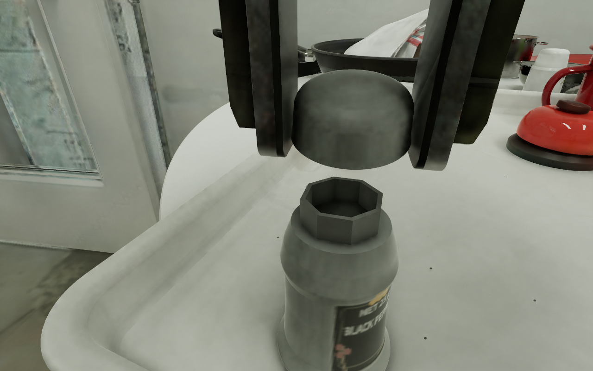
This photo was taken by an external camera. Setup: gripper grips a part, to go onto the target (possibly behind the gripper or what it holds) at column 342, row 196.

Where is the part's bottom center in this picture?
[349, 132]
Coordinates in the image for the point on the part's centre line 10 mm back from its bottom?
[353, 97]
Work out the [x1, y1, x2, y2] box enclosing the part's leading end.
[290, 105, 411, 169]
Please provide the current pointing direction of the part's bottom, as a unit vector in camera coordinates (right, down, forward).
[0.03, 0.75, 0.66]
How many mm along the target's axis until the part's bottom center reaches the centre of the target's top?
20.4 mm
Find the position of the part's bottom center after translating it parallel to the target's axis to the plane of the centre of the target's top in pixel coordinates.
[345, 198]
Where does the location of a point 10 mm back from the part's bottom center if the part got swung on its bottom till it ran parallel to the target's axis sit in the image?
[352, 94]
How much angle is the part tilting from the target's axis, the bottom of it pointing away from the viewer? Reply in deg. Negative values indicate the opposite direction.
12
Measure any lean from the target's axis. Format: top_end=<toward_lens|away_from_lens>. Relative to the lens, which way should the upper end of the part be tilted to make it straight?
top_end=away_from_lens
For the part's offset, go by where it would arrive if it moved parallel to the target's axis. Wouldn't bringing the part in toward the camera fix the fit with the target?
No
